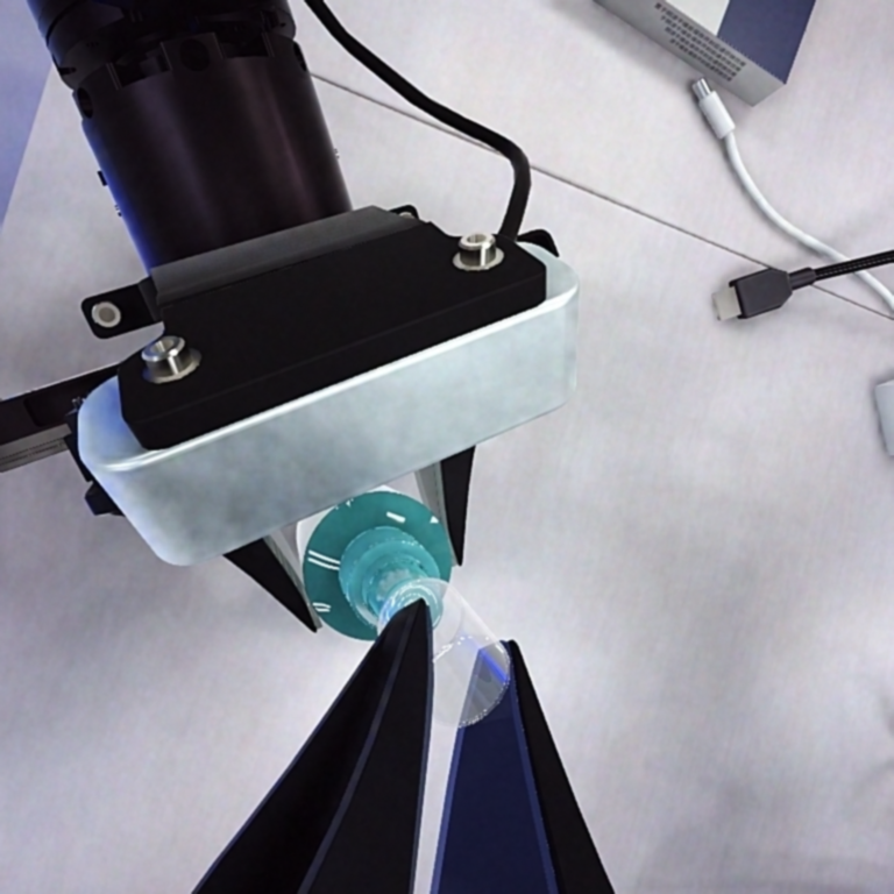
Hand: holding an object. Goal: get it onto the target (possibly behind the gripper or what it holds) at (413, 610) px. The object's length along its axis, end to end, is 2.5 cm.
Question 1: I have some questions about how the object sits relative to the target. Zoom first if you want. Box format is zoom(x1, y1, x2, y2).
zoom(350, 530, 540, 720)
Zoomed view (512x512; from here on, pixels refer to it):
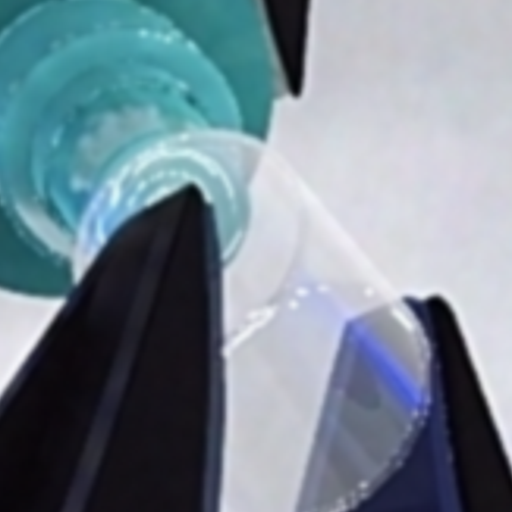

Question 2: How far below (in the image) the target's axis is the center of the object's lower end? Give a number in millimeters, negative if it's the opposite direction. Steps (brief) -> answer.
Leading end at [192, 243], target at [171, 215]
Gap along the axis ≈ 3.9 mm
Pushed straight on, it lands at [182, 230]
Its miss has a component of 15.4 px down in the image
Scale that way ≈ 11.51 px/mm
Offset = 15.4 / 11.51 = 1.3 mm
Answer: 1.3

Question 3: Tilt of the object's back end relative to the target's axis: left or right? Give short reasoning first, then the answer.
Leading end at [192, 243]
20 mm back along its center line: [284, 371]
If it were straight, that would be at [253, 327]
The difference has a component of 32.5 px right
At about 13.48 px/mm, that's 32.5 / 13.48 = 2.4 mm
Its back end leans asin(2.4 / 20) = 7° that way, so its leading end points left
Answer: right

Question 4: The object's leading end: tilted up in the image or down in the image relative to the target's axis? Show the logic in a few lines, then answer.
Leading end at [192, 243]
20 mm back along its center line: [284, 371]
If it were straight, that would be at [253, 327]
The difference has a component of 49.1 px down in the image
At about 13.72 px/mm, that's 49.1 / 13.72 = 3.6 mm
Its back end leans asin(3.6 / 20) = 10° that way, so its leading end points up in the image
Answer: up
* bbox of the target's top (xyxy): [86, 132, 252, 299]
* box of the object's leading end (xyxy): [73, 128, 304, 355]
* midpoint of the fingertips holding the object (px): [277, 268]
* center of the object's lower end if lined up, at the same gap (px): [180, 228]
